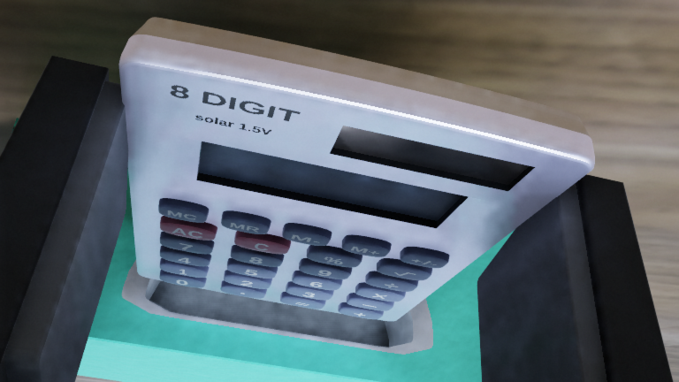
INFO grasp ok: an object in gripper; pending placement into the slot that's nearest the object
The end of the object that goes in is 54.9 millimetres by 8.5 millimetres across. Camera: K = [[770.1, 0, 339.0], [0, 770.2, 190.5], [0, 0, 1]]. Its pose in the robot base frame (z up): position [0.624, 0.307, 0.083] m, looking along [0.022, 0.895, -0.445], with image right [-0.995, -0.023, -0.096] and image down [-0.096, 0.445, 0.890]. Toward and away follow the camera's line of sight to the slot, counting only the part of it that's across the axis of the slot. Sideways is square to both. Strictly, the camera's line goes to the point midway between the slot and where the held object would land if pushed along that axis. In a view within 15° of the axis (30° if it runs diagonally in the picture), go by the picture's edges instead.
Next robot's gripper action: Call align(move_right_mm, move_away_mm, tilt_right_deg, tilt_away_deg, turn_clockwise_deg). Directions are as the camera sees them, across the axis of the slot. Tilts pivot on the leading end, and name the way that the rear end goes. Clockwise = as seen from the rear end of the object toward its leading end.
align(4.3, 0.3, 0, 3, -1)

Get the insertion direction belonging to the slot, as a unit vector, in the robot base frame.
[0.22, 0.98, 0.00]

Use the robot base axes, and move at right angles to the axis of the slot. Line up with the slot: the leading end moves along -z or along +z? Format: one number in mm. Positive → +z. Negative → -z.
1.3

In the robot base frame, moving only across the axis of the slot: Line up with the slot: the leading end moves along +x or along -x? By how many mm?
-x, 4.0 mm

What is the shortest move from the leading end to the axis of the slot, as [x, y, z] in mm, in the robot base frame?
[-4.0, 0.9, 1.3]

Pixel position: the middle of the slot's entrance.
(285, 302)

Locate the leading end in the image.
(270, 287)

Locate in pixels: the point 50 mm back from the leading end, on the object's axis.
(314, 204)

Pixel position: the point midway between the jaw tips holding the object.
(327, 194)

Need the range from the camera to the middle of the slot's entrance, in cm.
16.9 cm

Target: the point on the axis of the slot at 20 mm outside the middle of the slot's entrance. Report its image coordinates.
(303, 273)

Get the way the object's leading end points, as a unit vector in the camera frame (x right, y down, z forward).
[-0.22, 0.37, 0.90]

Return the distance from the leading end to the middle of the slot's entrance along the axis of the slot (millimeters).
4.4 mm

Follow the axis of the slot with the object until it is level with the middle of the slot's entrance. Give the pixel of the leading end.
(267, 293)
